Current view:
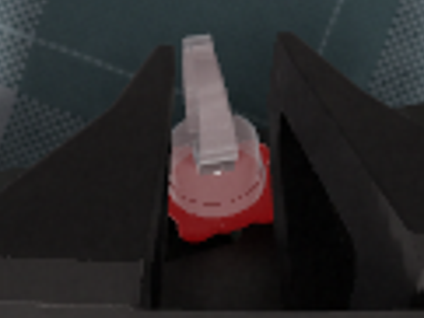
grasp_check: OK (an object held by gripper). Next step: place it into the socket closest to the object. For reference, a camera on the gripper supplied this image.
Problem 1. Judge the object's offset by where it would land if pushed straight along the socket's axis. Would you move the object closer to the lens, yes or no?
Yes
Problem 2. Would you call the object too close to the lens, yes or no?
No
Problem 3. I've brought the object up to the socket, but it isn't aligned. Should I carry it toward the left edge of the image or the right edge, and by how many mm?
The left edge, 7.9 mm
